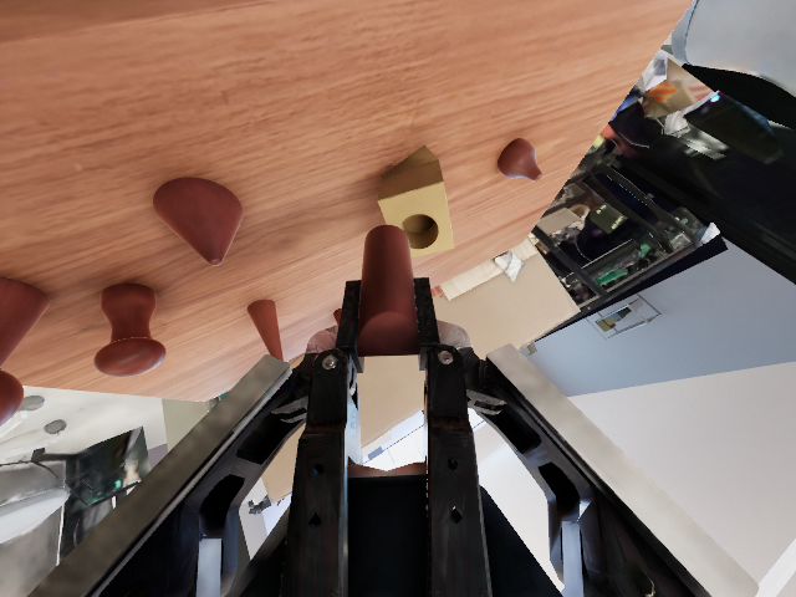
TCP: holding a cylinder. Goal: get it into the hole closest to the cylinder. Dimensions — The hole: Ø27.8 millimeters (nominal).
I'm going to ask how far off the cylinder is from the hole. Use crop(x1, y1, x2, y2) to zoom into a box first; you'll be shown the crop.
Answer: crop(200, 160, 460, 420)
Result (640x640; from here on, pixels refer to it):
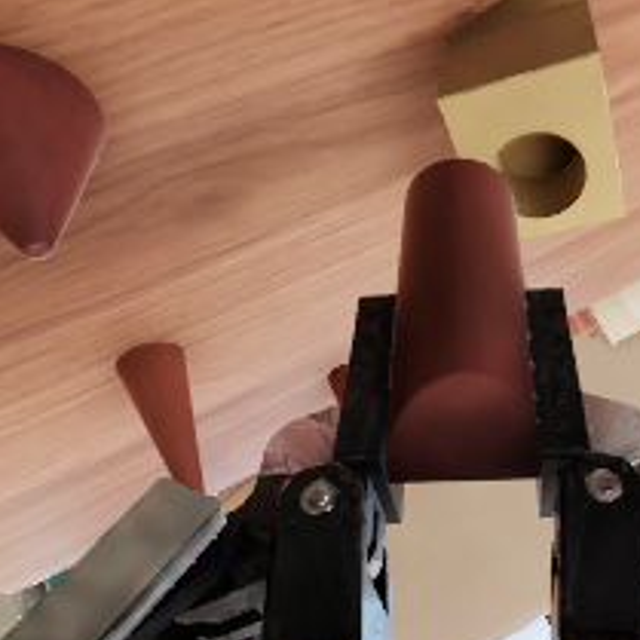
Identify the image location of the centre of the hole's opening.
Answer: (537,178)
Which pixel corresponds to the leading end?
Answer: (460,207)
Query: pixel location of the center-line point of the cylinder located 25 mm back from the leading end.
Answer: (461,274)
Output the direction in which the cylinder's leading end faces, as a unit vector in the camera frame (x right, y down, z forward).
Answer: [-0.04, -0.73, 0.68]
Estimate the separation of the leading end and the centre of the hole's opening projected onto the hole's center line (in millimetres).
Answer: 27 mm
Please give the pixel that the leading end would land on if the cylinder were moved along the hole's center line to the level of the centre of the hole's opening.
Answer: (467,150)
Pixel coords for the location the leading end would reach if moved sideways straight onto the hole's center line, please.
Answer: (539,235)
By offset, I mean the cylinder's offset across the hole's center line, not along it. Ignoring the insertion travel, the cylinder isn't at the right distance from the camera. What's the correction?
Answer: Move it farther from the camera.
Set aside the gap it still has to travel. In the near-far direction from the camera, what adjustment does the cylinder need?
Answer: Move it farther from the camera.
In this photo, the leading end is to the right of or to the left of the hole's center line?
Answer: left
